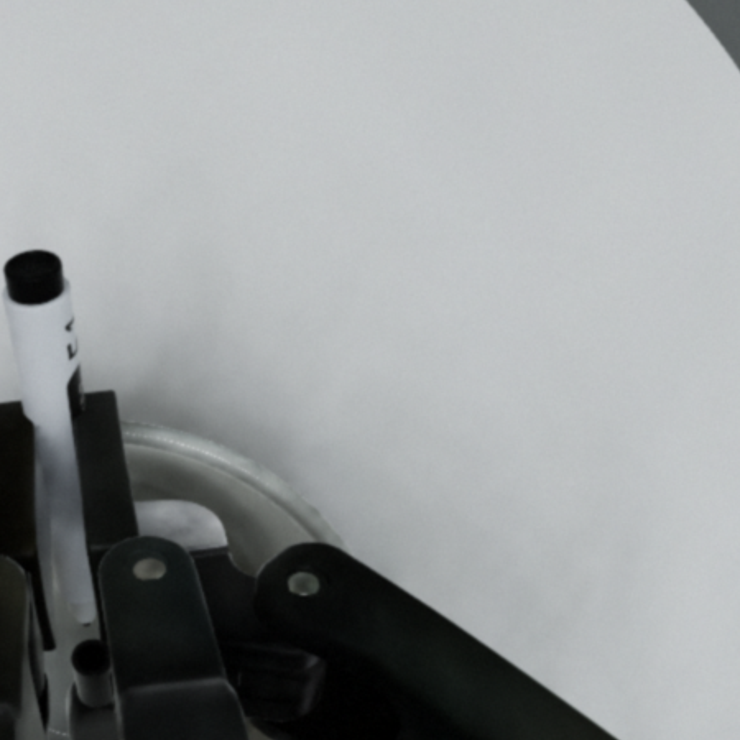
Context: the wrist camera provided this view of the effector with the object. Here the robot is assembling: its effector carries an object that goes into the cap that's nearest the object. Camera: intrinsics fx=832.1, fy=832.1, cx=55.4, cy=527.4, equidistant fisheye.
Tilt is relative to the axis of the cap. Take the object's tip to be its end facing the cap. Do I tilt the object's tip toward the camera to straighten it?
No.
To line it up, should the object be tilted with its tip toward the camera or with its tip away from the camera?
Tilt it 3.1° with its tip away from the camera.
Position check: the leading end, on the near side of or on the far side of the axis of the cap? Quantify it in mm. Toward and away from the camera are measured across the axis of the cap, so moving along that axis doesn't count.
1.7 mm to the near side
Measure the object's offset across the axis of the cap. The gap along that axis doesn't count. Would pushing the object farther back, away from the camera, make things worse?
No
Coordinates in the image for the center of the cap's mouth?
(92, 657)
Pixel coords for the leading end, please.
(87, 626)
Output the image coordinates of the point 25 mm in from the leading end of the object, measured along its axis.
(76, 556)
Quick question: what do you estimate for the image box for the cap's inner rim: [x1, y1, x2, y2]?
[76, 643, 107, 671]
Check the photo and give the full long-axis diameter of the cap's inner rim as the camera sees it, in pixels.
31
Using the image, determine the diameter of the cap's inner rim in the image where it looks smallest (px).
27
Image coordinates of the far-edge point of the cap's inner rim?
(90, 643)
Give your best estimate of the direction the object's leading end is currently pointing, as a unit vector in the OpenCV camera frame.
[0.11, 0.64, 0.76]
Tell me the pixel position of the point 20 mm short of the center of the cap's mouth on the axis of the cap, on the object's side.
(85, 614)
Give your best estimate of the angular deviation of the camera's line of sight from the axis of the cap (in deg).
27.9
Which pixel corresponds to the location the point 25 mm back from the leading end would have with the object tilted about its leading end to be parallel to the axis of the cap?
(77, 562)
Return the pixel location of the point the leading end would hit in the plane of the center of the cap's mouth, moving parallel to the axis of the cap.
(92, 663)
